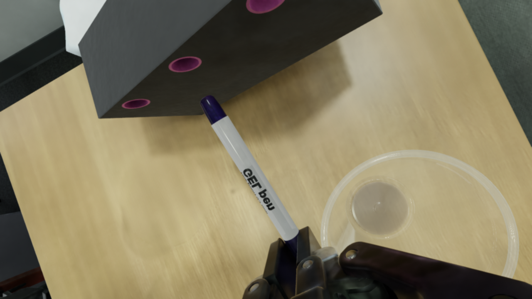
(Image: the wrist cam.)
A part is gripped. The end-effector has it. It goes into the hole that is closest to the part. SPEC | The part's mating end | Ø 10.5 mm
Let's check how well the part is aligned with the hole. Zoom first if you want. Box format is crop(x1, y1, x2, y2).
crop(120, 0, 290, 170)
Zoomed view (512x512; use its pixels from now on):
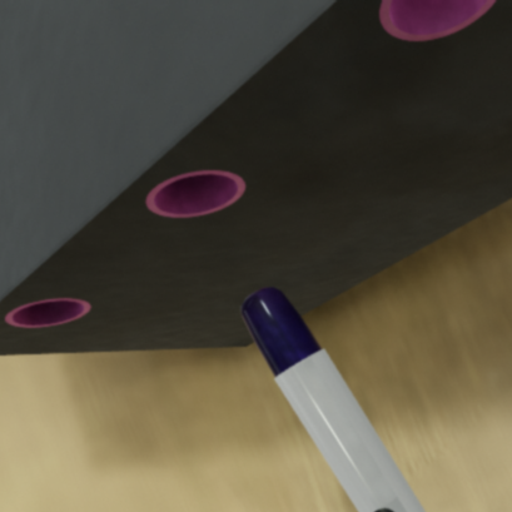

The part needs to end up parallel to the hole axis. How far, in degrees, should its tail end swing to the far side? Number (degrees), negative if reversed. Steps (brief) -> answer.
If it were straight, the part would be seen about 73° from end-on
It's seen about 81° from end-on
Its tail end leans 81 - 73 = 8° to the far side, so its leading end points to the near side
Final answer: -8

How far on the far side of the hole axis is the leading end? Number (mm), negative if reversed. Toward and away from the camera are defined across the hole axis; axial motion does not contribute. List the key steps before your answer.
Leading end at (254, 292), hole at (196, 195)
Gap along the axis ≈ 18.6 mm
Pushed straight in, it lands at (225, 193)
Its miss has a component of 4.3 px to the far side
Scale that way ≈ 2.55 px/mm
Offset = 4.3 / 2.55 = 1.7 mm
Final answer: +1.7

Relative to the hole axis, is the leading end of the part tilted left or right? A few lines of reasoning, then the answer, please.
Leading end at (254, 292)
30 mm back along its center line: (345, 438)
If it were straight, that would be at (303, 455)
The difference has a component of 46.1 px right
At about 5.69 px/mm, that's 46.1 / 5.69 = 8.1 mm
Its tail end leans asin(8.1 / 30) = 16° that way, so its leading end points left
Final answer: left
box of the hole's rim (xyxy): [154, 174, 237, 214]
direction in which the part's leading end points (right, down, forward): [-0.51, -0.85, -0.14]
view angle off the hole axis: 65 deg
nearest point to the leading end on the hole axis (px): (226, 296)
